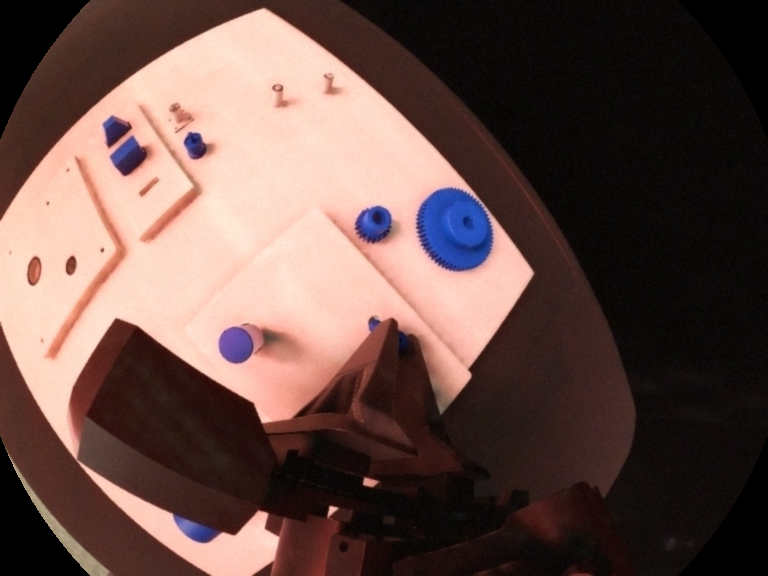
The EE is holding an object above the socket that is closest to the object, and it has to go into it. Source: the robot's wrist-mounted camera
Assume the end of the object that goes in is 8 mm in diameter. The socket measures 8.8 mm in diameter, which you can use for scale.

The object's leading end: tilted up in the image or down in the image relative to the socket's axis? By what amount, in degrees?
Can't tell exactly from this view: probably between 32.0° up and 28.0° down. A closer look or another angle would help.
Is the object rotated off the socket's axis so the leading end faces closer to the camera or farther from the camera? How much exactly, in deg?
Unclear from this view: probably between 22.0° closer and 37.0° farther. I'd look again from closer, or from another side.
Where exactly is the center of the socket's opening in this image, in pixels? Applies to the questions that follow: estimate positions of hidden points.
[375, 323]
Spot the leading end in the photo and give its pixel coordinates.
[375, 325]
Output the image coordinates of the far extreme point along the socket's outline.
[383, 323]
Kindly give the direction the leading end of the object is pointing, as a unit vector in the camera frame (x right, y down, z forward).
[-0.40, -0.19, 0.90]
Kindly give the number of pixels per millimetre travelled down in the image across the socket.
1.7
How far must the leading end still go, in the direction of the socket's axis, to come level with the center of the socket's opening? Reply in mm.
1.8 mm
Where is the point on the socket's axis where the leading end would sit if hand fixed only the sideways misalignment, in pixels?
[376, 323]
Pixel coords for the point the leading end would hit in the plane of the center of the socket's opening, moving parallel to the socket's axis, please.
[374, 325]
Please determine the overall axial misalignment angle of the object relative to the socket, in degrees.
17.7
